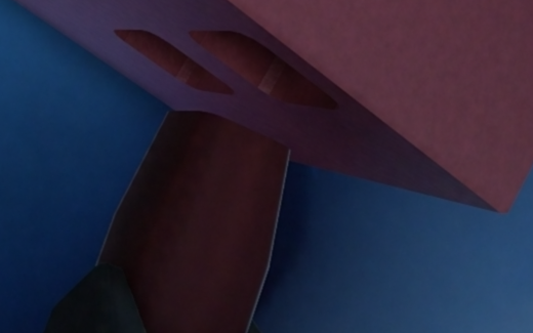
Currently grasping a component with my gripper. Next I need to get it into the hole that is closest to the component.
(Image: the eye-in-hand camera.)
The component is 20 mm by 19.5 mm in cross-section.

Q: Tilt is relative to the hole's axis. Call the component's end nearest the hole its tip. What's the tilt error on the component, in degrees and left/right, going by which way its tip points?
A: 10.6° left

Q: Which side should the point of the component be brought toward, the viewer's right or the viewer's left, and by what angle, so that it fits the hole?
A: The viewer's right, 10.6°

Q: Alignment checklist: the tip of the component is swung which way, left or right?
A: left

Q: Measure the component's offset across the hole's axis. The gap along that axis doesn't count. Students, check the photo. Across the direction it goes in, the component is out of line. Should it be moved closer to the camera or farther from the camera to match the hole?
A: Farther

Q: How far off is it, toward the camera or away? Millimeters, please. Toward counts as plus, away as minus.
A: +2 mm
